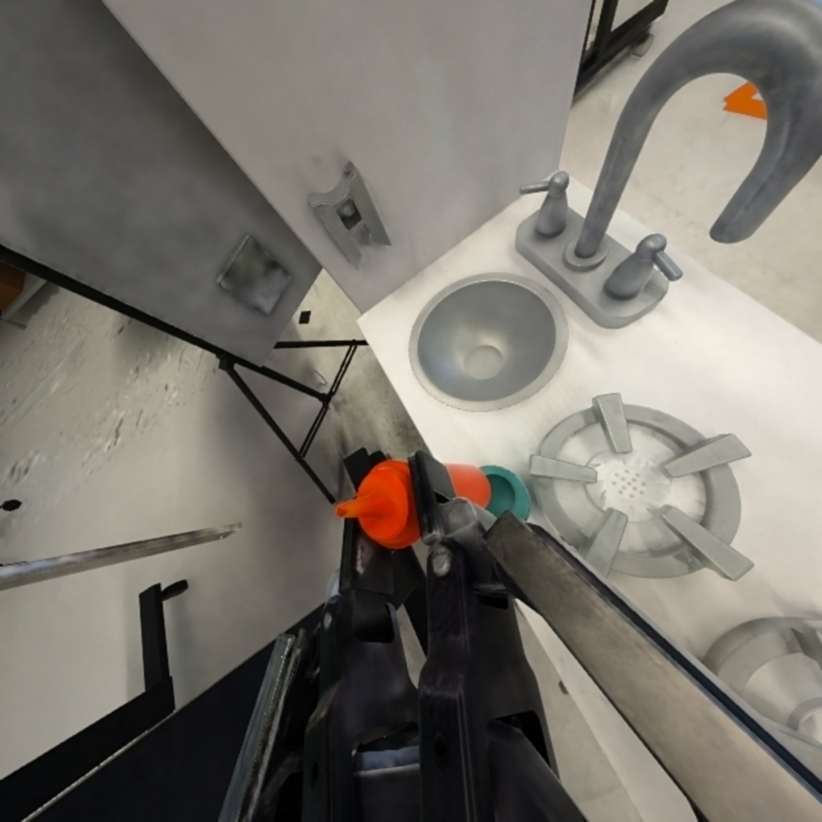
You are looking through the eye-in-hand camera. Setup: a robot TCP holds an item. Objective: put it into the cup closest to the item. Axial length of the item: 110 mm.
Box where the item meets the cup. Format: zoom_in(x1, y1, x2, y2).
zoom_in(340, 330, 590, 580)
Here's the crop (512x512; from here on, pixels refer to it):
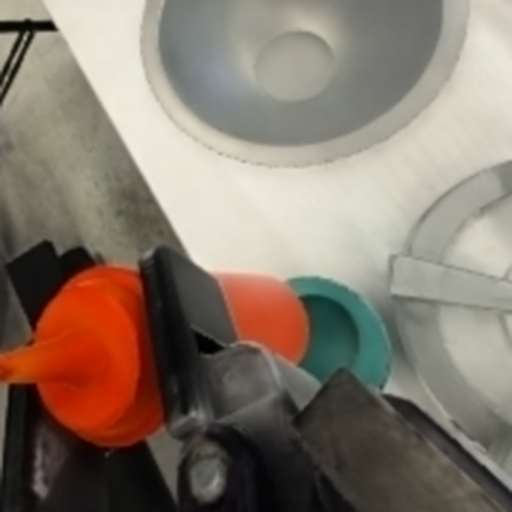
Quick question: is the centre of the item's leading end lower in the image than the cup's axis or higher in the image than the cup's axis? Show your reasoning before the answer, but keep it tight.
Leading end at (258, 324), cup at (313, 347)
Gap along the axis ≈ 7.0 mm
Pushed straight in, it lands at (260, 323)
Its miss has a component of 23.0 px up in the image
Scale that way ≈ 3.07 px/mm
Offset = 23.0 / 3.07 = 7.5 mm
Answer: Higher
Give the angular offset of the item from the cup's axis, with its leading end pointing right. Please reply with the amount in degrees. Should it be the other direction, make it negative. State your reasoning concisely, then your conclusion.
Leading end at (258, 324)
50 mm back along its center line: (185, 338)
If it were straight, that would be at (235, 333)
The difference has a component of 51.9 px left
At about 3.92 px/mm, that's 51.9 / 3.92 = 13.2 mm
Its tail end leans asin(13.2 / 50) = 15° that way, so its leading end points right
Answer: 15
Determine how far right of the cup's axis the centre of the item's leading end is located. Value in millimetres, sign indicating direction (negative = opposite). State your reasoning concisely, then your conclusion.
Leading end at (258, 324), cup at (313, 347)
Gap along the axis ≈ 7.0 mm
Pushed straight in, it lands at (260, 323)
Its miss has a component of 51.5 px left
Scale that way ≈ 3.03 px/mm
Offset = 51.5 / 3.03 = 17.0 mm
Answer: -17.0
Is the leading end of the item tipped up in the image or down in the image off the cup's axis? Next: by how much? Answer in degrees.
2° up
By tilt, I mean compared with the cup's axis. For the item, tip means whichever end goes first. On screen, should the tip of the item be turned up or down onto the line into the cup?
down
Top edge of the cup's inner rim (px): (308, 279)
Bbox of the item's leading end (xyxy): [212, 273, 309, 378]
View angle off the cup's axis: 5°
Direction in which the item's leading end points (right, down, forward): [0.55, 0.18, 0.81]
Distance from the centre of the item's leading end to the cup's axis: 18.6 mm
